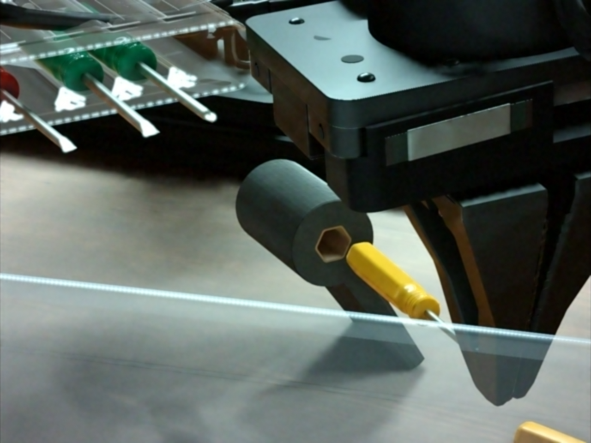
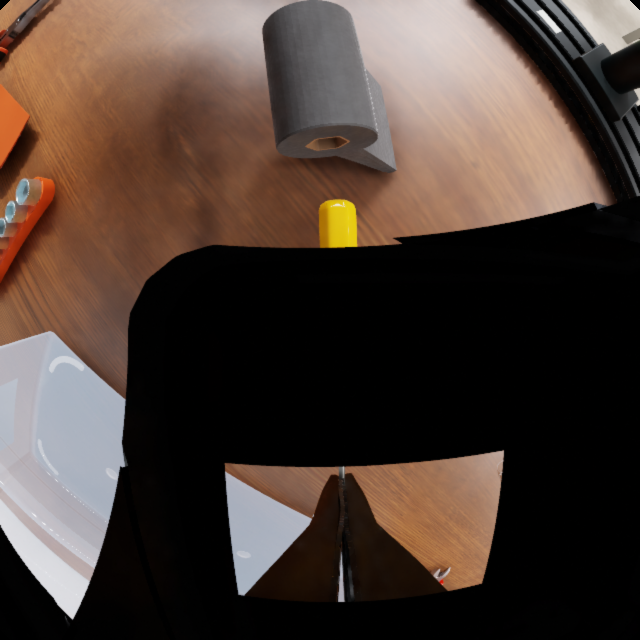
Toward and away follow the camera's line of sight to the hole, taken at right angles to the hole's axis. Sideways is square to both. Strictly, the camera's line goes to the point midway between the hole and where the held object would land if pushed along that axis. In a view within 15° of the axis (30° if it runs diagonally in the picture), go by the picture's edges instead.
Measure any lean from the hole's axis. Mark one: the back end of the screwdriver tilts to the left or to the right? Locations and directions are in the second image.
left
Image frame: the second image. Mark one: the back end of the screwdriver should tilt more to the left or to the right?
right
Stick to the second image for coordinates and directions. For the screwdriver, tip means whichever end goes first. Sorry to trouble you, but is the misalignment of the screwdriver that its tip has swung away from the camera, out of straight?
Yes
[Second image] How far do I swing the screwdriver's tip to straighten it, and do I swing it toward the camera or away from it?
3°, toward the camera
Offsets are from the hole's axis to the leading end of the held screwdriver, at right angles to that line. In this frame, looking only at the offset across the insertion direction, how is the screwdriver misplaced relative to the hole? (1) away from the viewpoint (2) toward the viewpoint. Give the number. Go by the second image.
2
